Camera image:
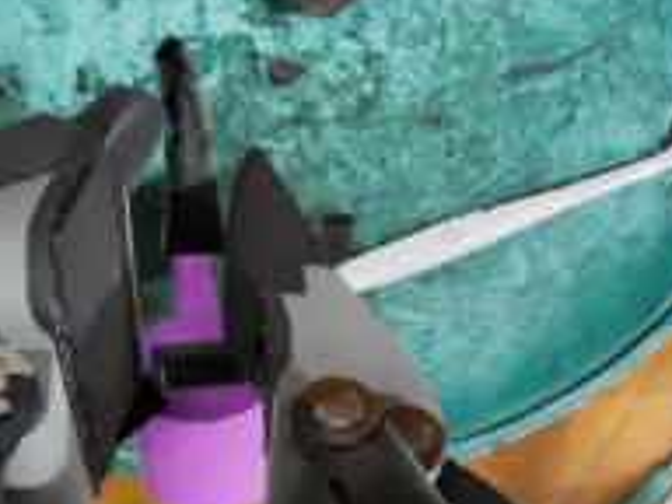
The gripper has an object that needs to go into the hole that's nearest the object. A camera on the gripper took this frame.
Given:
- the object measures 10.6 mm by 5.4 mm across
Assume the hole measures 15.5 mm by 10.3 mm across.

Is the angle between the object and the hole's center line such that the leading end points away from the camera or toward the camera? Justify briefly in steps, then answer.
If it were straight, the object would be seen about 53° from end-on
It's seen about 47° from end-on
Its rear end leans 53 - 47 = 6° toward the camera, so its leading end points away from the camera
Final answer: Away
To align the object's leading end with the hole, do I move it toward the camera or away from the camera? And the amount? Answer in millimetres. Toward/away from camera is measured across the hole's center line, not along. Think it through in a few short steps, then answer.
Leading end at (193, 248), hole at (201, 364)
Gap along the axis ≈ 27.7 mm
Pushed straight in, it lands at (201, 363)
Its miss has a component of 0.6 px away from the camera
Scale that way ≈ 3.7 px/mm
Offset = 0.6 / 3.7 = 0.2 mm
Final answer: Toward, 0.2 mm
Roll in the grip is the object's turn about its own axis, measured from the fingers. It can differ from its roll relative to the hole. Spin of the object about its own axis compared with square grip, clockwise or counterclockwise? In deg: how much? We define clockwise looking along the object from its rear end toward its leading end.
Counterclockwise, 1°
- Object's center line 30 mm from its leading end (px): (179, 98)
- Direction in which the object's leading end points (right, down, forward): [0.05, 0.78, 0.62]
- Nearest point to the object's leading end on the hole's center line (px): (193, 249)
